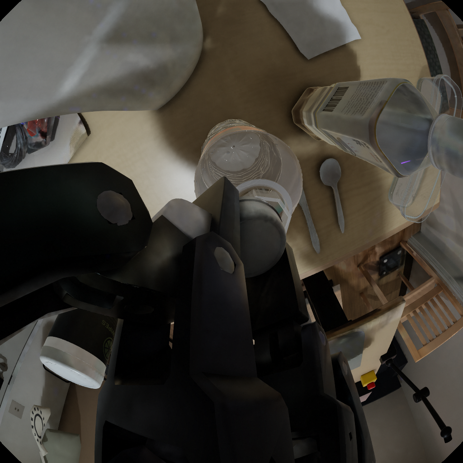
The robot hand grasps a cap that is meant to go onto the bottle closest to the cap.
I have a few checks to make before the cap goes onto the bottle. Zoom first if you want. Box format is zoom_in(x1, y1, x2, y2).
zoom_in(160, 110, 350, 300)
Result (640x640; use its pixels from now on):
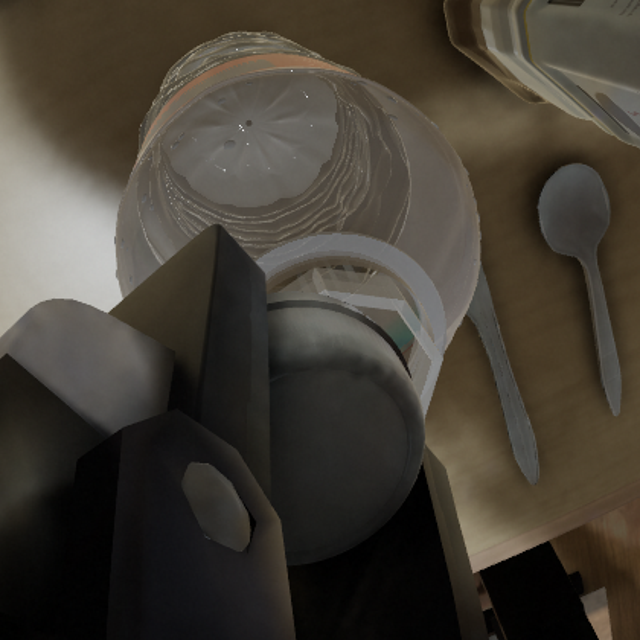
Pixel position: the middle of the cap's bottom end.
(280, 417)
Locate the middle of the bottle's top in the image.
(344, 383)
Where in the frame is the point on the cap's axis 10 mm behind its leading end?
(305, 460)
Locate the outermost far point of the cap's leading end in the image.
(311, 519)
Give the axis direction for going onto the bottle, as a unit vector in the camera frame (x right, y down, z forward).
[-0.05, -0.53, 0.85]
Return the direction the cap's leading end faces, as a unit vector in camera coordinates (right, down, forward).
[-0.20, -0.42, 0.88]
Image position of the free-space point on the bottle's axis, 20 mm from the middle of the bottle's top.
(379, 487)
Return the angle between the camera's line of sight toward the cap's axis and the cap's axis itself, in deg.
30
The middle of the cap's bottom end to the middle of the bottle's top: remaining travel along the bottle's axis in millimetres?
5.1 mm
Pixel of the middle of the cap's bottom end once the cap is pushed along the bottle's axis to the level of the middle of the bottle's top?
(276, 394)
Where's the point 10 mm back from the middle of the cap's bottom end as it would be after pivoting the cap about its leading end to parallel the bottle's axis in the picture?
(290, 470)
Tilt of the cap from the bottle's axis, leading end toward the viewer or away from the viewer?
Away
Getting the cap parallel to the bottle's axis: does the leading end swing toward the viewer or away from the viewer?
Toward
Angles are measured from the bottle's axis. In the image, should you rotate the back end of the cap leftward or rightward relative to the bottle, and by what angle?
Leftward, 10°
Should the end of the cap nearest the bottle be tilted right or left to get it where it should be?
right
